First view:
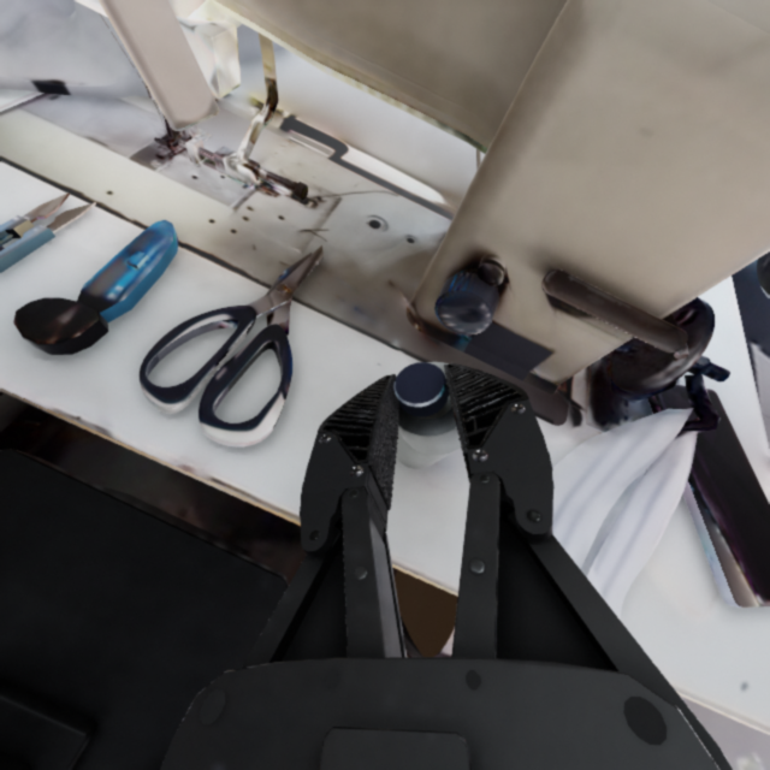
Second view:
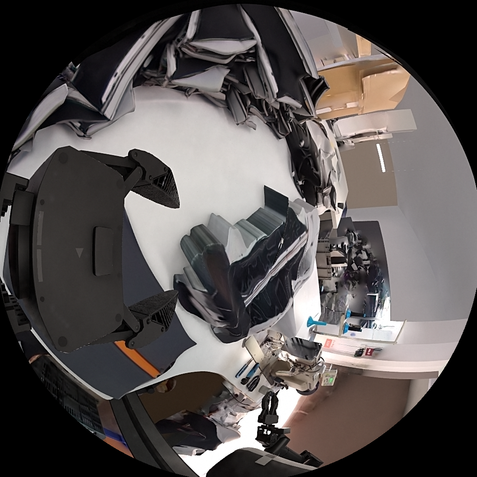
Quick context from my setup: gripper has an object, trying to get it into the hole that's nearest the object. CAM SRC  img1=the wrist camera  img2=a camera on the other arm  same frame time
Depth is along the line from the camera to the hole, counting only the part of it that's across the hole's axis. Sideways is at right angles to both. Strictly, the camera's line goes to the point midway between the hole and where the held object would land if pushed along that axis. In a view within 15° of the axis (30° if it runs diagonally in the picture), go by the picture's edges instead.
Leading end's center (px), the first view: [423, 395]
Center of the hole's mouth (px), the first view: [430, 396]
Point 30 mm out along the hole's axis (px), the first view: [420, 364]
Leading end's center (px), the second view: [270, 393]
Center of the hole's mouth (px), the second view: [269, 393]
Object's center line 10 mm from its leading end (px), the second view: [271, 394]
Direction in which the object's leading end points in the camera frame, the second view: [-0.44, 0.41, 0.80]
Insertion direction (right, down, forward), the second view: [-0.44, 0.43, 0.79]
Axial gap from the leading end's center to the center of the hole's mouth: 6.3 mm
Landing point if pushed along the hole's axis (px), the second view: [269, 393]
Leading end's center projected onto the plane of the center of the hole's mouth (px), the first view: [425, 401]
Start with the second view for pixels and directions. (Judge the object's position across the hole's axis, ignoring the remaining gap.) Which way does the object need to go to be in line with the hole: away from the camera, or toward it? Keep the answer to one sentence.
It needs to go away from the camera.
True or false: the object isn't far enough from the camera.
True
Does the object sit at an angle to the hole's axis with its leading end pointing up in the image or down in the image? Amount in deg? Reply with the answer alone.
Up, 1 degree
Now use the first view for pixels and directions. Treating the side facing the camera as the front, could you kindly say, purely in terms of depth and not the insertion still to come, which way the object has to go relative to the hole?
Toward the back
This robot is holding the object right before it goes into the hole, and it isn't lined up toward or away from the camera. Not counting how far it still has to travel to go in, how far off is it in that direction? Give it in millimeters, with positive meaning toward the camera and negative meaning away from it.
+2.1 mm
